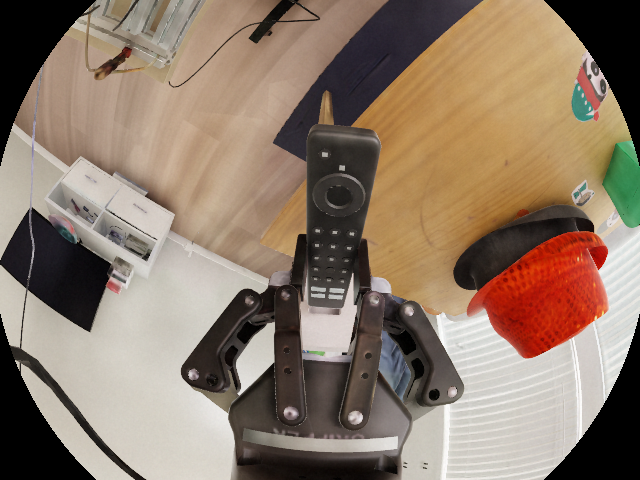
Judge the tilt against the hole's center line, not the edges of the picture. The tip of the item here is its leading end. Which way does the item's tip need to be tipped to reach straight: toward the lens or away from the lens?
Away from the lens, by 7°.
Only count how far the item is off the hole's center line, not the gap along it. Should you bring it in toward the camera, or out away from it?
Out away from it
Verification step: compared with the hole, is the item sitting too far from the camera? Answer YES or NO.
NO
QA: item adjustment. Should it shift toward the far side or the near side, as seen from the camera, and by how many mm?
Far side, 4.5 mm
